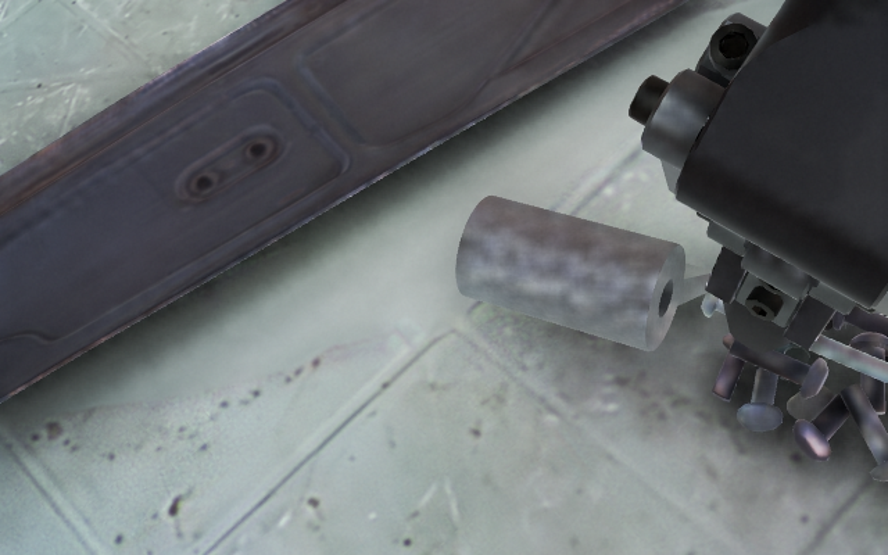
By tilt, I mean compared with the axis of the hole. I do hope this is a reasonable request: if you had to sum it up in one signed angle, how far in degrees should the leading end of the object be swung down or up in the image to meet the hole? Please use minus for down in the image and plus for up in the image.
-7°
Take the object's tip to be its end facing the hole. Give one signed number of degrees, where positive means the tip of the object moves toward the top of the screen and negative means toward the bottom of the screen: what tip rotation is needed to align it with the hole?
-7
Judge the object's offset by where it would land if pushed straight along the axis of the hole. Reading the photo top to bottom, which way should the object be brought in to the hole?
Toward the bottom
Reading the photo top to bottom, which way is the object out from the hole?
Toward the top
